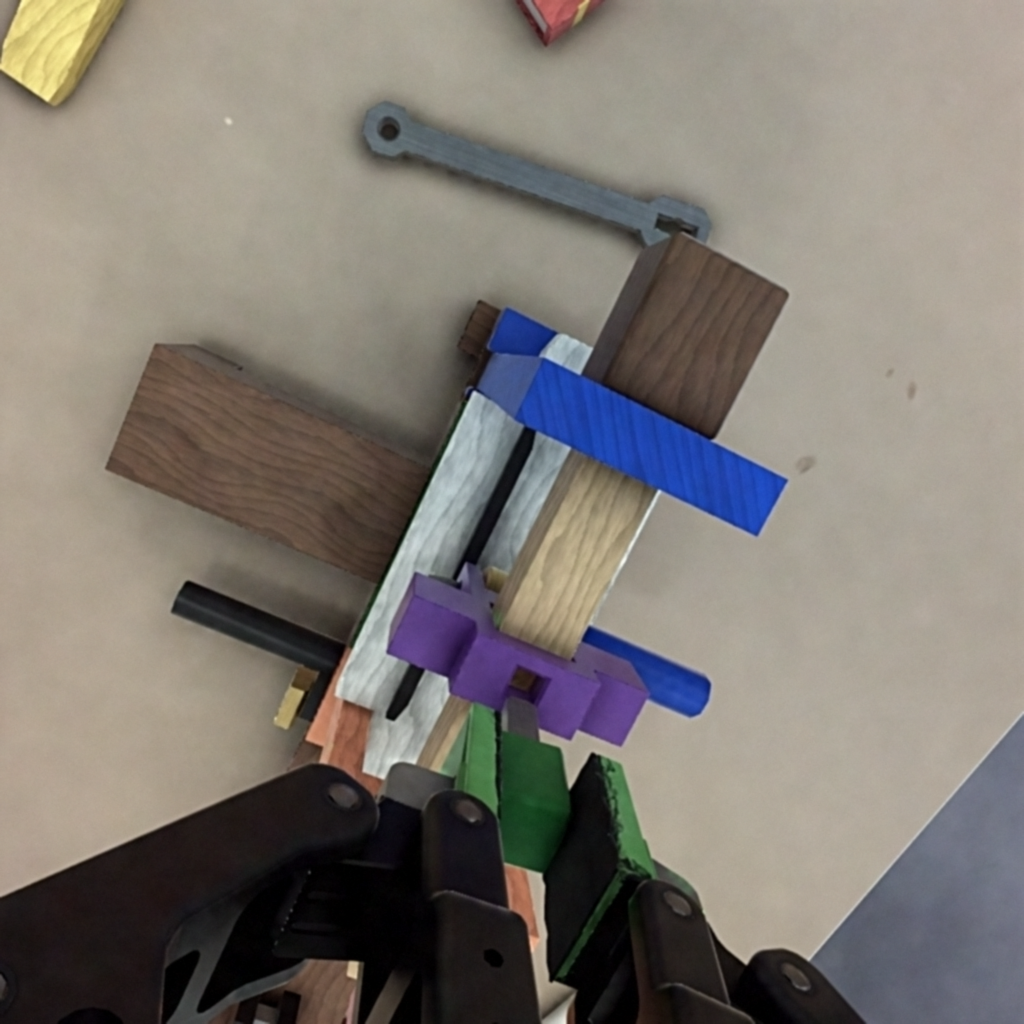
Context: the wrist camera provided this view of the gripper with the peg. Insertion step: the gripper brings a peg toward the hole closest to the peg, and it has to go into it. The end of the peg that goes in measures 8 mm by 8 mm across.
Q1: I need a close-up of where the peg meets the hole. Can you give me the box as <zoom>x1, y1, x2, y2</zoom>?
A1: <zoom>420, 630, 580, 790</zoom>
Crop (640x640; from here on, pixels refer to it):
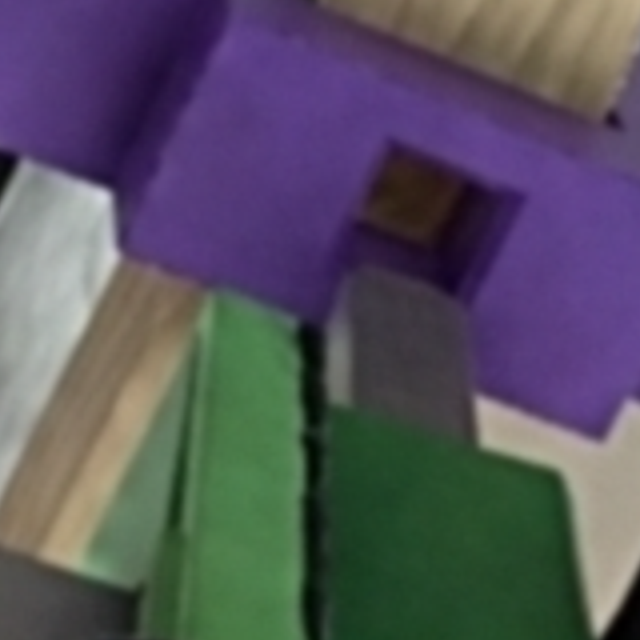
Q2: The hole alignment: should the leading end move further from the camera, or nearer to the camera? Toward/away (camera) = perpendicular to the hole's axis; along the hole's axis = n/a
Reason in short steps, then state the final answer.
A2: Leading end at x=385, y=307, hole at x=421, y=234
Gap along the axis ≈ 3.4 mm
Pushed straight in, it lands at x=379, y=284
Its miss has a component of 36.9 px further from the camera
Scale that way ≈ 14.1 px/mm
Offset = 36.9 / 14.1 = 2.6 mm
Final answer: nearer
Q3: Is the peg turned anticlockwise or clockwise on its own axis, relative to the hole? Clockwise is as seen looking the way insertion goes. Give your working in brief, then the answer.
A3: Across its leading end, its midline runs from x=341, y=294 to x=428, y=320
Matched to the hole, that would run from x=344, y=289 to x=426, y=325
So it's rolled about 7° anticlockwise
Final answer: anticlockwise
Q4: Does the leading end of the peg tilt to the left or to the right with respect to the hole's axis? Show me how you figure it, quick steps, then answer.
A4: Leading end at x=385, y=307
30 mm back along its center line: x=397, y=566
If it were straight, that would be at x=446, y=557
The difference has a component of 49.4 px to the left
At about 18.31 px/mm, that's 49.4 / 18.31 = 2.7 mm
Its back end leans asin(2.7 / 30) = 5° that way, so its leading end points to the right
Final answer: right
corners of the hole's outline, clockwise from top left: x=388, y=146, x=516, y=199, x=454, y=320, x=326, y=269
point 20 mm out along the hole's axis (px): x=463, y=381
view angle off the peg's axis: 27°
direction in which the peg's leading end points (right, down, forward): [-0.02, -0.22, 0.97]
